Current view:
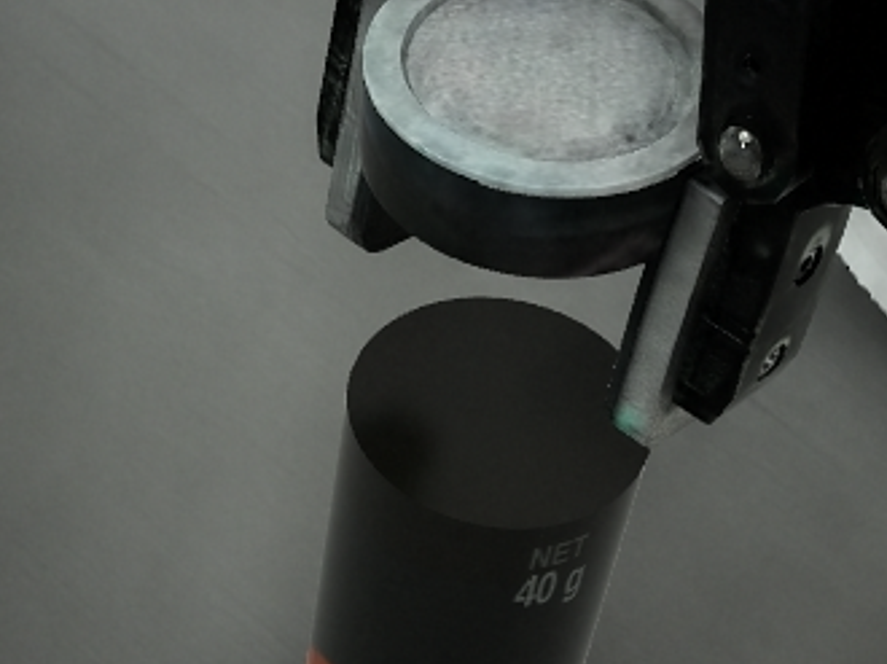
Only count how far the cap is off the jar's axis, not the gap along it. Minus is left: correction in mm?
2.1 mm
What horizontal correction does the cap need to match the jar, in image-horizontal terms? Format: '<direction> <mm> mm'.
right 2.1 mm
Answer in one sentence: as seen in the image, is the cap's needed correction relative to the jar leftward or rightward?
Its needed correction is rightward.
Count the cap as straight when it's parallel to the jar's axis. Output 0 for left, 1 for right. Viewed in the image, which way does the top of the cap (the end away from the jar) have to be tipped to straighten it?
1
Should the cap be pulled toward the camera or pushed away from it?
pushed
